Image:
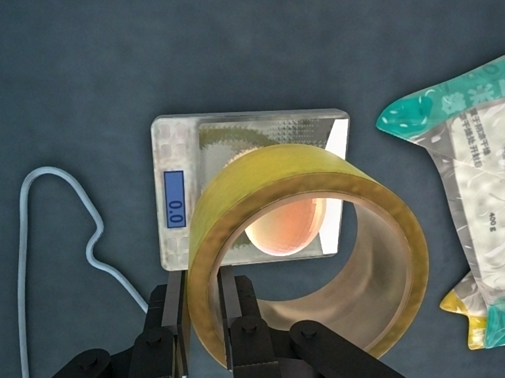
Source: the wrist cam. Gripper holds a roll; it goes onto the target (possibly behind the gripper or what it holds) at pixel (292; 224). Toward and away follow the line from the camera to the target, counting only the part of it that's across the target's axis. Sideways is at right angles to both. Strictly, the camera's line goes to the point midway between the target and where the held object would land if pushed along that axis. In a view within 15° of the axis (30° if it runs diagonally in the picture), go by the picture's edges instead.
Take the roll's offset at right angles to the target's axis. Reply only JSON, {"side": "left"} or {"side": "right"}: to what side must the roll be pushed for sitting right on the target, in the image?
{"side": "right"}

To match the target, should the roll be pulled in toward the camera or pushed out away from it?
Pulled in

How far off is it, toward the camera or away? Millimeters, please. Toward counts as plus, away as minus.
-2.0 mm

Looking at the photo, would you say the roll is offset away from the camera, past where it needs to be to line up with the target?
Yes
